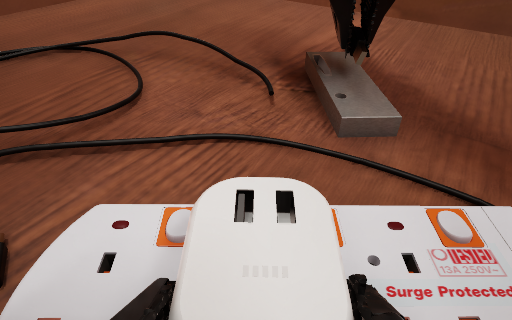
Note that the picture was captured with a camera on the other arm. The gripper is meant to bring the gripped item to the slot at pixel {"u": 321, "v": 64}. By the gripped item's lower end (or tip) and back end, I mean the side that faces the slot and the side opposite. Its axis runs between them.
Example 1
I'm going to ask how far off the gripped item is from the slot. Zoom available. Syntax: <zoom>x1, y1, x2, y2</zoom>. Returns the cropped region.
<zoom>300, 0, 420, 120</zoom>
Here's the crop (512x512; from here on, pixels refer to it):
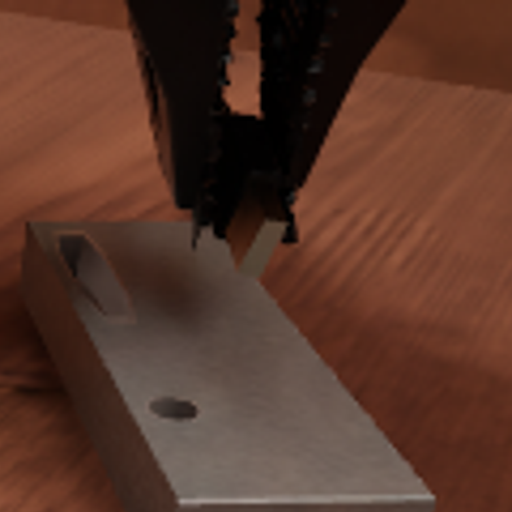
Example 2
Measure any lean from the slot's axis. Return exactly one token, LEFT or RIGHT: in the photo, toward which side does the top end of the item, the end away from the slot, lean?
RIGHT
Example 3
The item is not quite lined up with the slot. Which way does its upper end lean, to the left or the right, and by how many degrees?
To the right, 14°
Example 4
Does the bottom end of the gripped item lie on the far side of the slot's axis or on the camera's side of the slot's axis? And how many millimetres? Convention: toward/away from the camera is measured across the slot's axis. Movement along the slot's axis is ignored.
Hard to tell from this view: probably between 15.0 mm to the camera's side and 5.0 mm to the camera's side. I'd look again from closer, or from another side.
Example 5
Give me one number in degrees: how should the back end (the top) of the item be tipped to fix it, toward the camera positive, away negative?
-14°
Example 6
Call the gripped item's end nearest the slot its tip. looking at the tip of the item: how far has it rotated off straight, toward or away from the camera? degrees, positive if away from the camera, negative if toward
+14°
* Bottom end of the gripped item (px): (220, 209)
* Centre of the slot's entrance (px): (93, 273)
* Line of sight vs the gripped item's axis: 60°
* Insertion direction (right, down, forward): [-0.03, 0.80, 0.60]
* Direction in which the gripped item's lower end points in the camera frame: [-0.20, 0.58, 0.79]
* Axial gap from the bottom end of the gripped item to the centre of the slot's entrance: 17.7 mm
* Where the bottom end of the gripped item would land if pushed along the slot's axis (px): (203, 298)
